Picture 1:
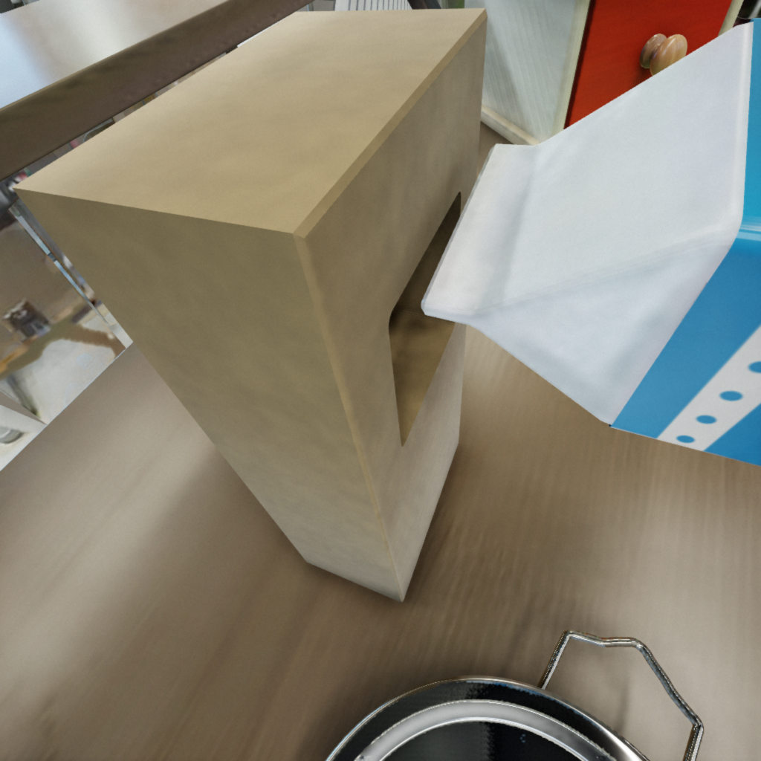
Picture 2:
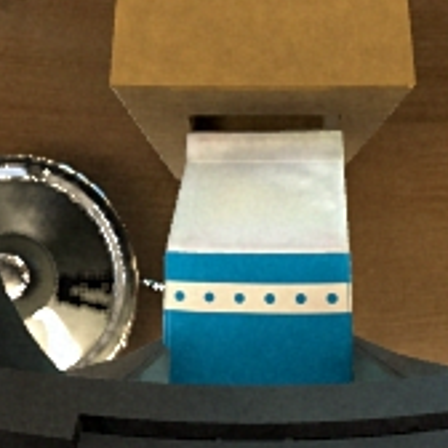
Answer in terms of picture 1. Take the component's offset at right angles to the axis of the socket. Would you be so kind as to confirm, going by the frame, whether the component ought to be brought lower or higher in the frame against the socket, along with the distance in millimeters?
Lower, 19 mm
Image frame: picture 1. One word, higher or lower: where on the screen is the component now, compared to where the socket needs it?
higher
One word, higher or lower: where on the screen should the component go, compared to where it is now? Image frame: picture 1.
lower
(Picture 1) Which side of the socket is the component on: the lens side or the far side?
the lens side
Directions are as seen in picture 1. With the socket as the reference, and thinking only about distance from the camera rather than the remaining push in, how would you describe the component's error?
Closer to the camera than the target
